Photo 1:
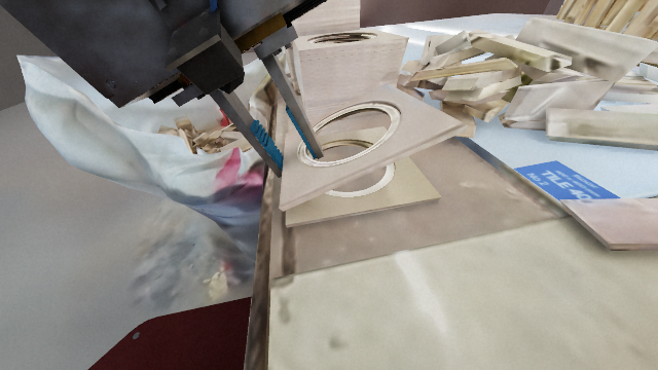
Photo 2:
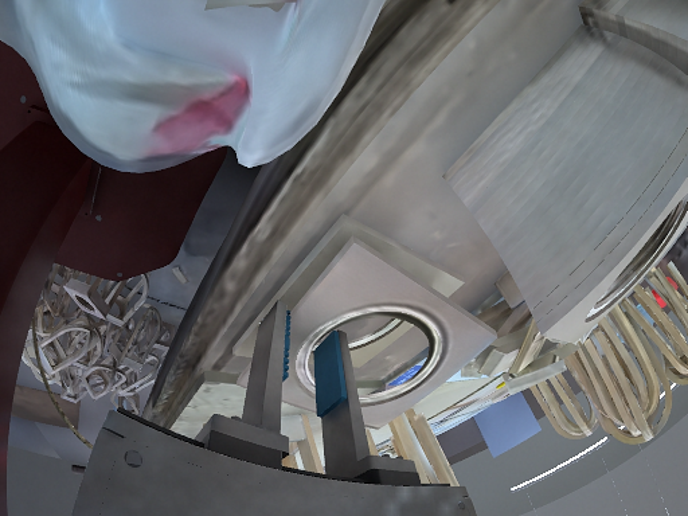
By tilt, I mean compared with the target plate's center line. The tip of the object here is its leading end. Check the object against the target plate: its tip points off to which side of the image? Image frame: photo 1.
Right
